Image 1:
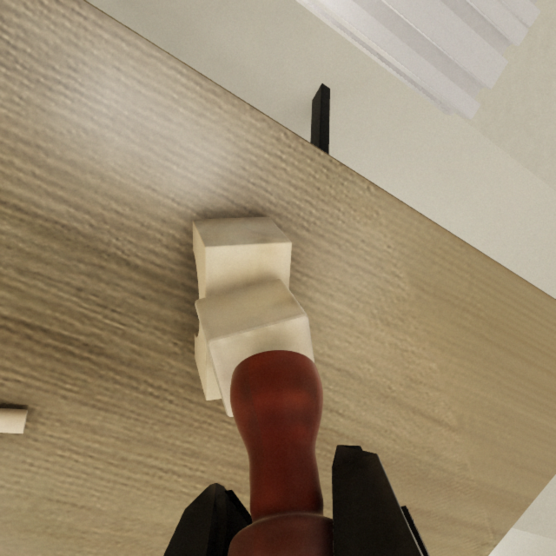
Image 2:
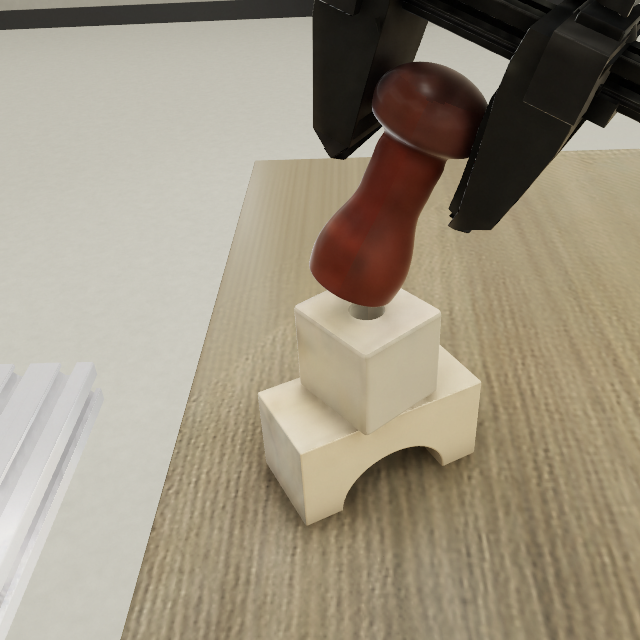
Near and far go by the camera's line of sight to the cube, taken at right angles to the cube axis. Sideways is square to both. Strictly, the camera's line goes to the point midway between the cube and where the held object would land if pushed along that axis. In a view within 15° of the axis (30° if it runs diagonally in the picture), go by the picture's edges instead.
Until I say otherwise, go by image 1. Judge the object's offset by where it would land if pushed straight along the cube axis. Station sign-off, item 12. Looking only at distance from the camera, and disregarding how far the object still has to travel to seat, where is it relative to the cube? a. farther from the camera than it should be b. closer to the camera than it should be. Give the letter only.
b
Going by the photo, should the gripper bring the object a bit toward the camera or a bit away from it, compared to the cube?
A bit away from the camera, 5.4 mm.
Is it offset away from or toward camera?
Toward
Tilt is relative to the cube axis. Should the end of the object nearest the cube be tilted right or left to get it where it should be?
left
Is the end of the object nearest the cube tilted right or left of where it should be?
right
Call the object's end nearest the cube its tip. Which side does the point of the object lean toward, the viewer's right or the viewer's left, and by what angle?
The viewer's right, 18°
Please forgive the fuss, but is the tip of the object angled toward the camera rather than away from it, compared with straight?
Yes
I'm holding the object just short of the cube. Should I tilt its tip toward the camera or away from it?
Away from the camera.
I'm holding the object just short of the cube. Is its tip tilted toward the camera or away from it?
Toward the camera.
